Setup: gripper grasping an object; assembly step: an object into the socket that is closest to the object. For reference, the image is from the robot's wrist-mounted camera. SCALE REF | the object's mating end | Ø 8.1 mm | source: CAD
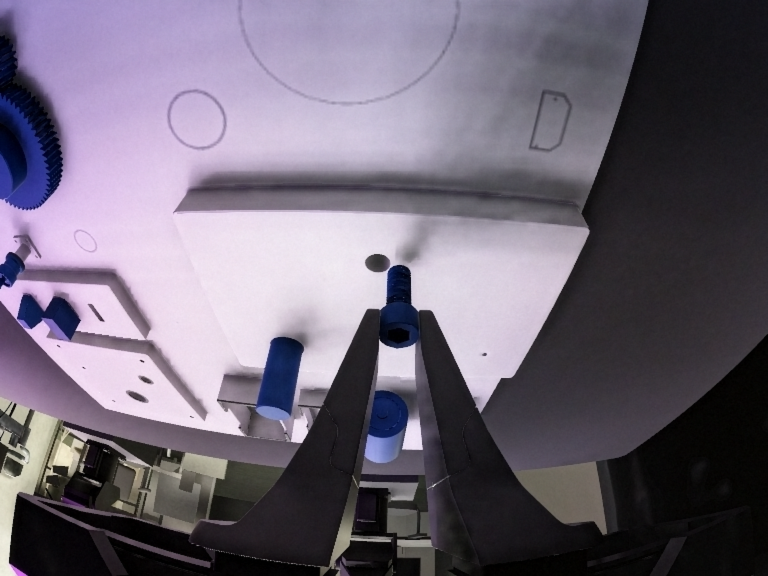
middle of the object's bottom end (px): (399, 272)
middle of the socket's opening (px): (377, 263)
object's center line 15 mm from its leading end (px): (398, 303)
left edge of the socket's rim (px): (365, 263)
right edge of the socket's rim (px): (390, 264)
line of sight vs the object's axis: 41 degrees

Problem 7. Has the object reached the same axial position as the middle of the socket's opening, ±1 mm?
no
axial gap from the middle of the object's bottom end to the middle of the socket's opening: 5 mm
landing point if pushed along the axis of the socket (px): (399, 263)
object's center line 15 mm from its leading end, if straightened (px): (398, 305)
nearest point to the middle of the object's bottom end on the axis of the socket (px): (377, 273)

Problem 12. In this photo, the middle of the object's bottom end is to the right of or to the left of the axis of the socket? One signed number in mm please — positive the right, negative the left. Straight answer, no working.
8

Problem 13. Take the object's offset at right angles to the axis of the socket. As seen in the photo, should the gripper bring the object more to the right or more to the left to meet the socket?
It should bring it more to the left.

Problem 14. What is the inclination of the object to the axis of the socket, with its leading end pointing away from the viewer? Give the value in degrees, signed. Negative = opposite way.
4

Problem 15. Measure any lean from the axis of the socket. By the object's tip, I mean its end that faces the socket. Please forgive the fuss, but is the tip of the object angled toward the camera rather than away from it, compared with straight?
No
